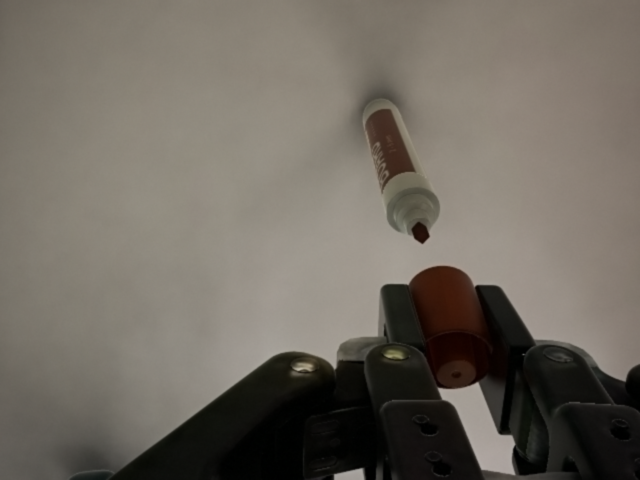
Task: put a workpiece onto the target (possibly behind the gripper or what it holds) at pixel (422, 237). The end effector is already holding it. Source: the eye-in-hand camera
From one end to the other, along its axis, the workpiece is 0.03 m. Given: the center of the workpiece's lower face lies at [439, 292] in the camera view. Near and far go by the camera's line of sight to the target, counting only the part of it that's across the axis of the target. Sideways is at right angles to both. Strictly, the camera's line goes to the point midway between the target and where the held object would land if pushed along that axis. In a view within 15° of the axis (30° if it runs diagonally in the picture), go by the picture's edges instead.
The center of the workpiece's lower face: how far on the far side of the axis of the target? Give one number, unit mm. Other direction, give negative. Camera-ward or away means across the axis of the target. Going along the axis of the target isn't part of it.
1.6

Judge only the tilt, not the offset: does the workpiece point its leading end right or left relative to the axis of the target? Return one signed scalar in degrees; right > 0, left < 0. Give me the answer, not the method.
5

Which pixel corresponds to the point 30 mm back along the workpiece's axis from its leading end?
[456, 373]

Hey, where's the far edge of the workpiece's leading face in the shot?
[448, 316]

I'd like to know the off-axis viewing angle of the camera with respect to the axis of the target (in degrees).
32°

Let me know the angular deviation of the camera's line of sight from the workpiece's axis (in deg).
39°

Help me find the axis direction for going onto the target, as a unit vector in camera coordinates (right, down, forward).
[-0.03, -0.50, 0.86]

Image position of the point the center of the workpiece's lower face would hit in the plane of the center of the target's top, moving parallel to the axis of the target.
[422, 242]
